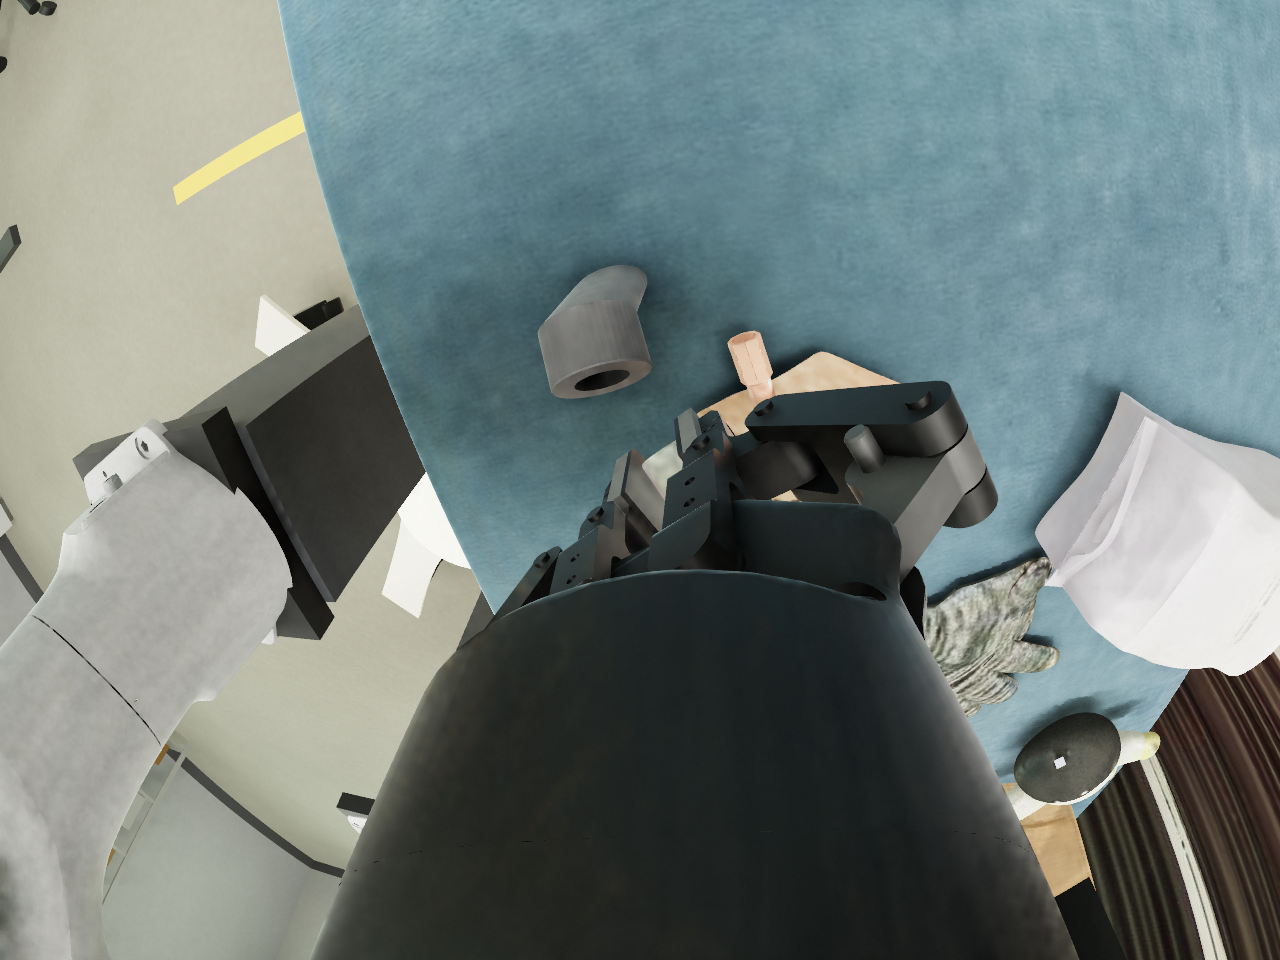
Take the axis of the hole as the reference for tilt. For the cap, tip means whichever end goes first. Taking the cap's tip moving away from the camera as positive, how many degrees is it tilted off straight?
-3°
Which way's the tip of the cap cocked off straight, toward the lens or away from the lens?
Toward
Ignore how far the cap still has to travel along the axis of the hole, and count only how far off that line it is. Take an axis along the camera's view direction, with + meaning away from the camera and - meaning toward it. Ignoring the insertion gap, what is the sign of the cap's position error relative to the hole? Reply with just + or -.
+
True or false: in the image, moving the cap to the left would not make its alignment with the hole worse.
True
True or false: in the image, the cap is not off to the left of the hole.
True
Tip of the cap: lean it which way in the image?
Right
